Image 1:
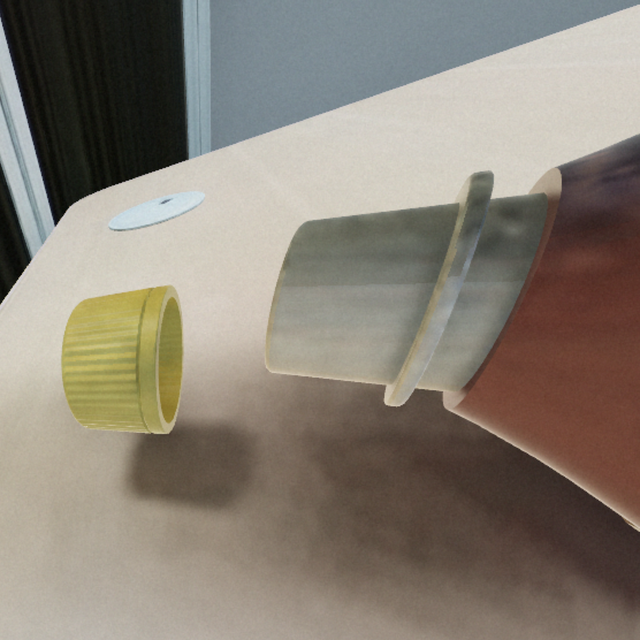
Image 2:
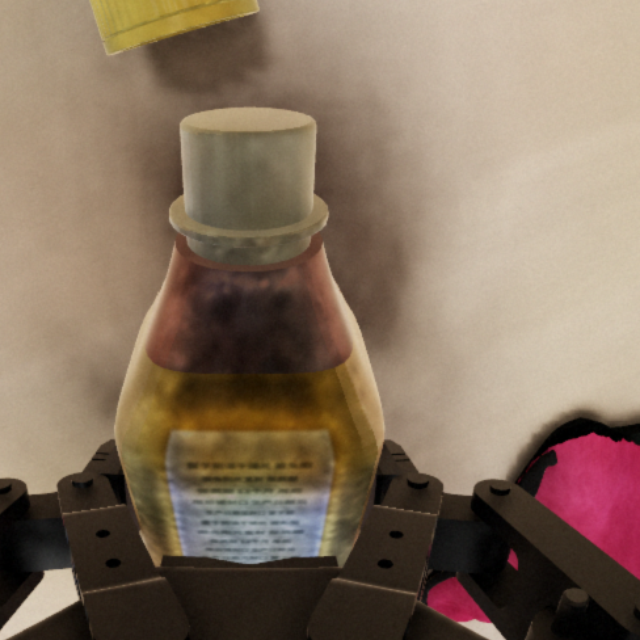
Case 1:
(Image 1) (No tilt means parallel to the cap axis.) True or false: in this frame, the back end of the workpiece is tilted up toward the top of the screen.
False

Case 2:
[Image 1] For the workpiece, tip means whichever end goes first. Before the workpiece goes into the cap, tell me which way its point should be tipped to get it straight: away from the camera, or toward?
Toward

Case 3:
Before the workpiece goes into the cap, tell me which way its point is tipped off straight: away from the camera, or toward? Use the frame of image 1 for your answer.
Away

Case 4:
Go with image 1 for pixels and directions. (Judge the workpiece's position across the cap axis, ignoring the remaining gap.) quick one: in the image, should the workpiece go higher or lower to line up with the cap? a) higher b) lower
b

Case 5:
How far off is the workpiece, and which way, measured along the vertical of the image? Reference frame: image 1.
9.8 mm toward the top

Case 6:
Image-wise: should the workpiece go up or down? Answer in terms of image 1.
Down

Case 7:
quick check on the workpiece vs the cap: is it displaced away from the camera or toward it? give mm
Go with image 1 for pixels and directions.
away from the camera, 3.5 mm
